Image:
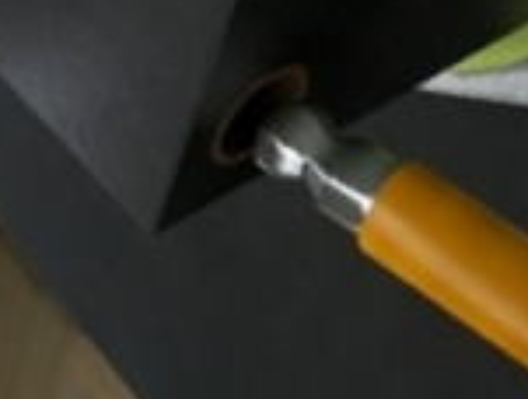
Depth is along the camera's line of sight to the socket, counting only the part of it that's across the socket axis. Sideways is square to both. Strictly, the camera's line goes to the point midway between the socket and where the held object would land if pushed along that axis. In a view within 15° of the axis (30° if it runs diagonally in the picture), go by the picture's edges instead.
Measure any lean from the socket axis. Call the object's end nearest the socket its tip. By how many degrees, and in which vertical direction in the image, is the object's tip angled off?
9° down

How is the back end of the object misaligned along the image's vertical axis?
Tilted up

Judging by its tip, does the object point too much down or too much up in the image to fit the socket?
down

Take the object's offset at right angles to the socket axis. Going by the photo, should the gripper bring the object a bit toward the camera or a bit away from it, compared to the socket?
A bit away from the camera, 1.6 mm.

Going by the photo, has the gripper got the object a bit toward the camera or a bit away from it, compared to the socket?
A bit toward the camera, 1.6 mm.
